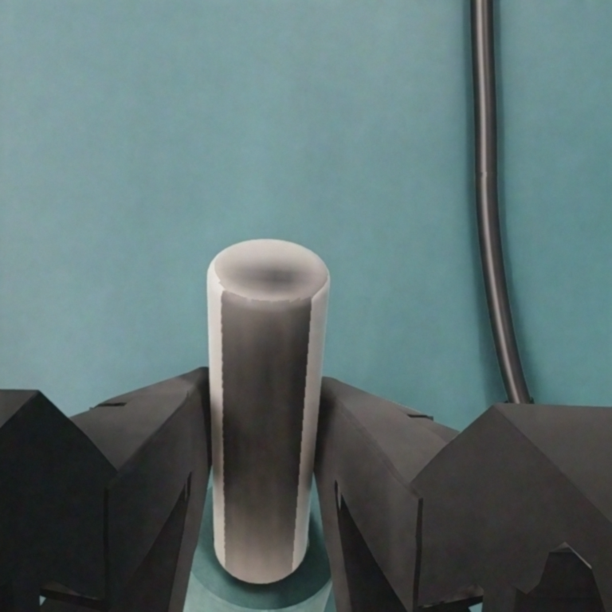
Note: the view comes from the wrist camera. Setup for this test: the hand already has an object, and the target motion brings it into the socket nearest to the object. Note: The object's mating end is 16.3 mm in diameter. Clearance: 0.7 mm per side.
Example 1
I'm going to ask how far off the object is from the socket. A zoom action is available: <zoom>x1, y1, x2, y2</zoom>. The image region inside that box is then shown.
<zoom>20, 232, 400, 612</zoom>
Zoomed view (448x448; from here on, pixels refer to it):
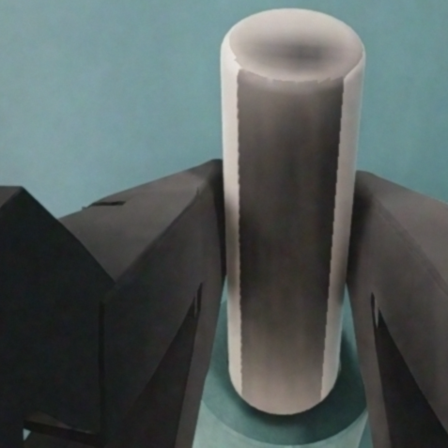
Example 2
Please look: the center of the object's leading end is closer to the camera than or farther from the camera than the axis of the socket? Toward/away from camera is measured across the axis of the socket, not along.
closer
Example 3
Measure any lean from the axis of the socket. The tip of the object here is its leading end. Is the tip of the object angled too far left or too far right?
Too far right
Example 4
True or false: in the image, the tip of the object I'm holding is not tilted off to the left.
True
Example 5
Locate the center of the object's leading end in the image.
[283, 372]
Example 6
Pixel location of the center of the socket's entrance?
[284, 359]
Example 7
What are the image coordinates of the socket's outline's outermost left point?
[228, 347]
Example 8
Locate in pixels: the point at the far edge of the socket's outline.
[293, 314]
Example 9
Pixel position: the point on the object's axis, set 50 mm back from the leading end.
[295, 103]
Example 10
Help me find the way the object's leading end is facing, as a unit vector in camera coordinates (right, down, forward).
[-0.06, 0.82, 0.58]
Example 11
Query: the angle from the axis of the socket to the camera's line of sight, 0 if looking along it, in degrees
37°
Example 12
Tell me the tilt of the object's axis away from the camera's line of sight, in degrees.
36°
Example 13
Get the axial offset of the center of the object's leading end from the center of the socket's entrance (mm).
2.9 mm
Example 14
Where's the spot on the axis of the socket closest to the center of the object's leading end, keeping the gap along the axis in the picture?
[286, 347]
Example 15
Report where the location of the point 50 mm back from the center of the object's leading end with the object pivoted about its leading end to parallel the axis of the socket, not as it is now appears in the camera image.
[339, 109]
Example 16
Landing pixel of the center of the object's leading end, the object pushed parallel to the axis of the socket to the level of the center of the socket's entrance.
[281, 384]
